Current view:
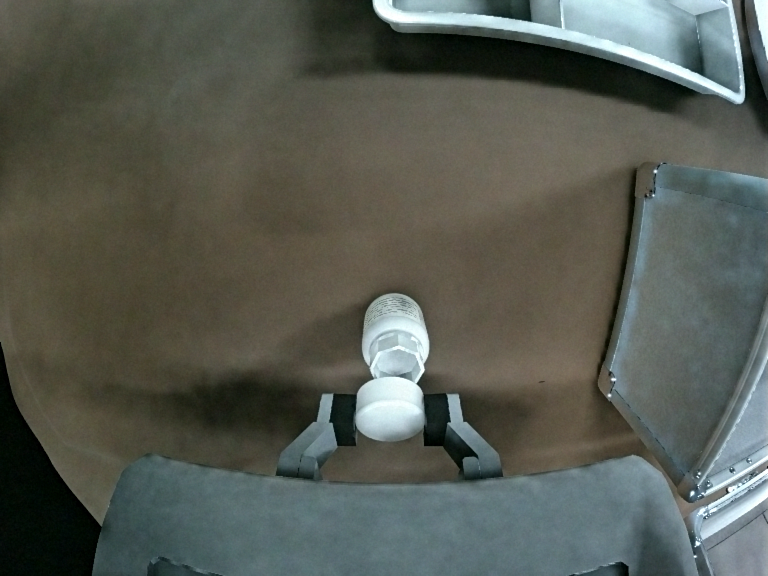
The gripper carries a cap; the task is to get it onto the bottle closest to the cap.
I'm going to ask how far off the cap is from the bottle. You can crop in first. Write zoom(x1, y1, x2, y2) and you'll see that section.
zoom(320, 320, 460, 460)
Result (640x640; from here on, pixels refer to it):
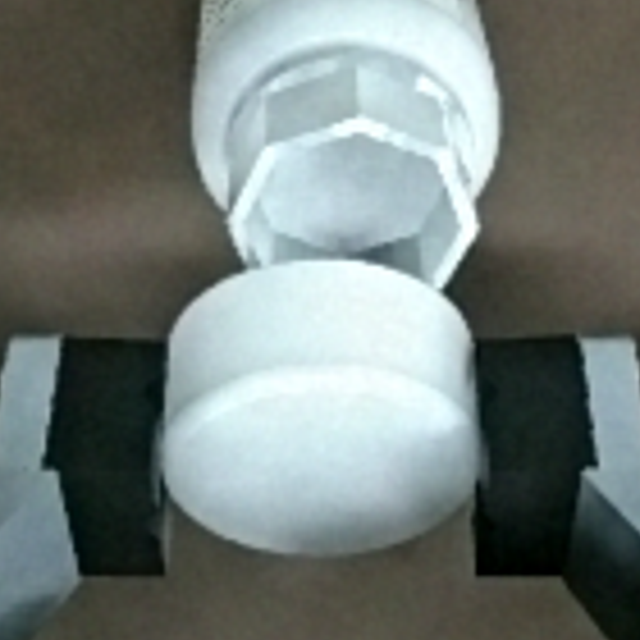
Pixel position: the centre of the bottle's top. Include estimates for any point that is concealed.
(353, 226)
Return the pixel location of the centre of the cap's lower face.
(320, 358)
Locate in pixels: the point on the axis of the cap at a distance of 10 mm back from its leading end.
(321, 440)
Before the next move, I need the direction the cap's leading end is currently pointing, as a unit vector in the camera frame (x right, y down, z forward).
[0.00, -0.54, 0.84]
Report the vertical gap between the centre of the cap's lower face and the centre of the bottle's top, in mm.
5.9 mm
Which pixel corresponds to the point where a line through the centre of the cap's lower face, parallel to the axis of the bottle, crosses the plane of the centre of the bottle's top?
(319, 322)
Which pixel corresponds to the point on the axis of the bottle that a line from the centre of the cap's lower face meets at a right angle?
(355, 260)
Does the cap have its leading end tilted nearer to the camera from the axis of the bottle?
yes
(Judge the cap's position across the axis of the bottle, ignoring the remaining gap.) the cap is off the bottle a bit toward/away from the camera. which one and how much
away, 11.4 mm
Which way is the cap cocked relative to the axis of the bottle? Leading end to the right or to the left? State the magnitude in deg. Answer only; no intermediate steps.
right, 1 deg
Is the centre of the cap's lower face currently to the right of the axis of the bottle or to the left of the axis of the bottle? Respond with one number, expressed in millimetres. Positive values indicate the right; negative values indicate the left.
-3.7
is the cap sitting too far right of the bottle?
no
